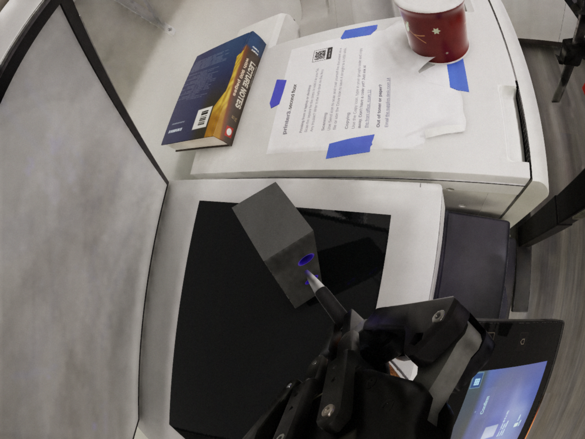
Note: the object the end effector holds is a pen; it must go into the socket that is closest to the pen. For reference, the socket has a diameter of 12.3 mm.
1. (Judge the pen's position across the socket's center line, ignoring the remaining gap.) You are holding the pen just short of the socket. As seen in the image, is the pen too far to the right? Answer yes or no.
No

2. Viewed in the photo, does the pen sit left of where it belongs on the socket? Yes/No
Yes

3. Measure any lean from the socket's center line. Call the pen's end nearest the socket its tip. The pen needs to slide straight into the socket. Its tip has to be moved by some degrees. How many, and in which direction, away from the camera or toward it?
6 degrees, toward the camera.

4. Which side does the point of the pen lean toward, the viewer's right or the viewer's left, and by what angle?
The viewer's left, 2°

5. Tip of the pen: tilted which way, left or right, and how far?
2° to the left

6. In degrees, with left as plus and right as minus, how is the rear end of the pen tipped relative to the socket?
-2°
